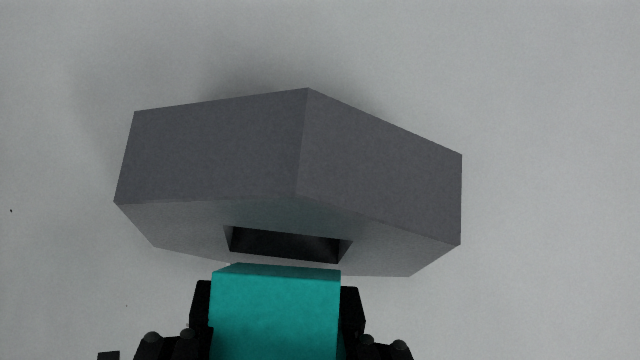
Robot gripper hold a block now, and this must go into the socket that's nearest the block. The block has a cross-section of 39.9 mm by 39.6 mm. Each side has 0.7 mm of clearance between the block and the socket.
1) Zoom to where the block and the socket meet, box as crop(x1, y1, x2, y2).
crop(180, 130, 410, 360)
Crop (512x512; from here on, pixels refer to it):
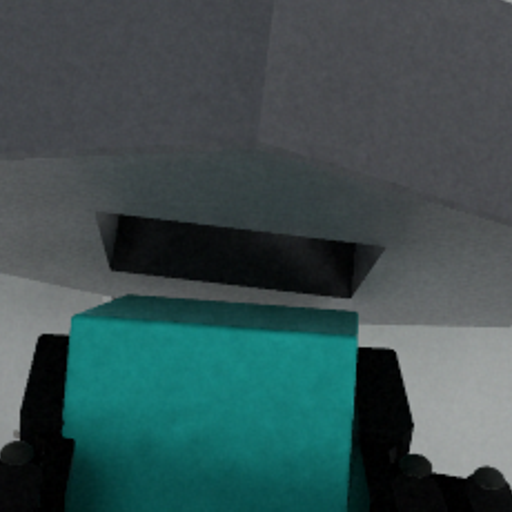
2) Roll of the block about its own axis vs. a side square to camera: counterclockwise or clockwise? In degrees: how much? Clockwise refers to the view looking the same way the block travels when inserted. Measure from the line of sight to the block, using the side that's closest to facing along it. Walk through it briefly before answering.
Across its leading end, its midline runs from (100, 302) to (358, 322)
Square to the camera, that would run from (98, 303) to (358, 320)
So it's rolled about 6° counterclockwise
Answer: counterclockwise, 6°
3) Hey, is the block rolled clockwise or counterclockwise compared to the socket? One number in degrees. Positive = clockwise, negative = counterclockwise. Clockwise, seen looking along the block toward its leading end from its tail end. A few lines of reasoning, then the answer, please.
Across its leading end, its midline runs from (100, 302) to (358, 322)
Matched to the socket, that would run from (98, 304) to (357, 320)
So it's rolled about 7° counterclockwise
Answer: -7
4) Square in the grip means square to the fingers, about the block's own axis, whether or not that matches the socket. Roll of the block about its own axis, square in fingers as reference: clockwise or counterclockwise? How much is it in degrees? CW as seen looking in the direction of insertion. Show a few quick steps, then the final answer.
Across its leading end, its midline runs from (100, 302) to (358, 322)
Square in the fingers, that would run from (97, 304) to (357, 319)
So it's rolled about 9° counterclockwise
Answer: counterclockwise, 9°
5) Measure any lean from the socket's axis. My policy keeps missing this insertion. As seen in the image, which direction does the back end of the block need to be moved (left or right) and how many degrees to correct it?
Left, 3 degrees
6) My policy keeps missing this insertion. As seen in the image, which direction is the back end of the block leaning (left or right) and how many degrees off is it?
Right, 3 degrees
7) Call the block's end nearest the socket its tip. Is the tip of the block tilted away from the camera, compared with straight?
No
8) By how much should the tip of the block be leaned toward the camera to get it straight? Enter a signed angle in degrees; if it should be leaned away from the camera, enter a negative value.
-15°
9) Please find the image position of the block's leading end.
(228, 312)
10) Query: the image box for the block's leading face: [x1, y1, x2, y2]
[70, 293, 359, 335]
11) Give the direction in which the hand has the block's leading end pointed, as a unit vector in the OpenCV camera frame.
[0.07, -0.99, 0.07]
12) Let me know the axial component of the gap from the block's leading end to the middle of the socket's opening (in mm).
8.2 mm
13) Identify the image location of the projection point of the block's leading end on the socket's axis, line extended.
(229, 312)
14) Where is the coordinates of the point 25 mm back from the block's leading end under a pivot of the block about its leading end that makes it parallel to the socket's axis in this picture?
(208, 481)
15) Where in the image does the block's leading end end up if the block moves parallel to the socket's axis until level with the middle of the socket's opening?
(235, 259)
